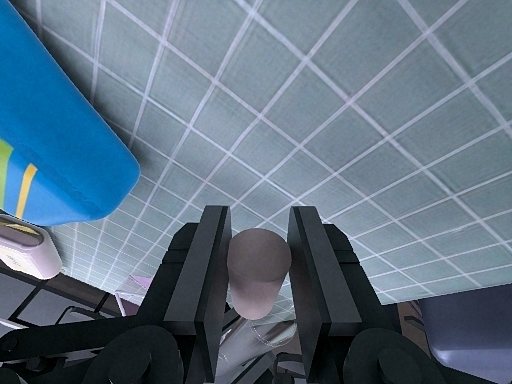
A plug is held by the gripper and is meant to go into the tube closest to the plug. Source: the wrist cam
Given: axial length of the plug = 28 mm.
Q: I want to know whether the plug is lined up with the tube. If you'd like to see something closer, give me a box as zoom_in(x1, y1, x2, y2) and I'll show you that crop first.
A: zoom_in(150, 224, 310, 384)
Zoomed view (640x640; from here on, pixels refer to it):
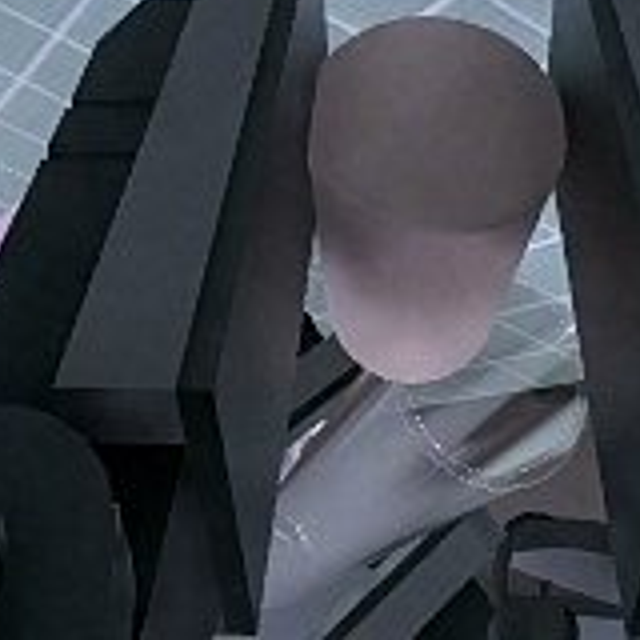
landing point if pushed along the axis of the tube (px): x=402, y=309
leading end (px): x=411, y=297

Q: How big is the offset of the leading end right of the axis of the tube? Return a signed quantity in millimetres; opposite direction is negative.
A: -9

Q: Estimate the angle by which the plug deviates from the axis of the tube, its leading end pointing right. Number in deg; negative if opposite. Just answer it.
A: 8

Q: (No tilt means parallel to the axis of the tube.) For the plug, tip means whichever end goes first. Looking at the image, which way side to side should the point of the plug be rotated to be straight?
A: Left
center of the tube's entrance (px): x=494, y=365

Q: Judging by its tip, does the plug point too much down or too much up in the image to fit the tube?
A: down

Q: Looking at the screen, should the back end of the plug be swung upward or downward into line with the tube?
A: downward
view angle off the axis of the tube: 21 degrees
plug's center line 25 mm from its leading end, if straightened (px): x=485, y=193

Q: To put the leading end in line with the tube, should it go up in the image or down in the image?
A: down

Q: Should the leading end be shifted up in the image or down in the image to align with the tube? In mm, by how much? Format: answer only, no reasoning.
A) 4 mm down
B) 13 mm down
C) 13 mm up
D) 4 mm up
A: A
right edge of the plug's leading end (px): x=495, y=297
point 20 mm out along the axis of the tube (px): x=566, y=301
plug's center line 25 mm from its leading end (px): x=433, y=131
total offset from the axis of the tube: 10 mm
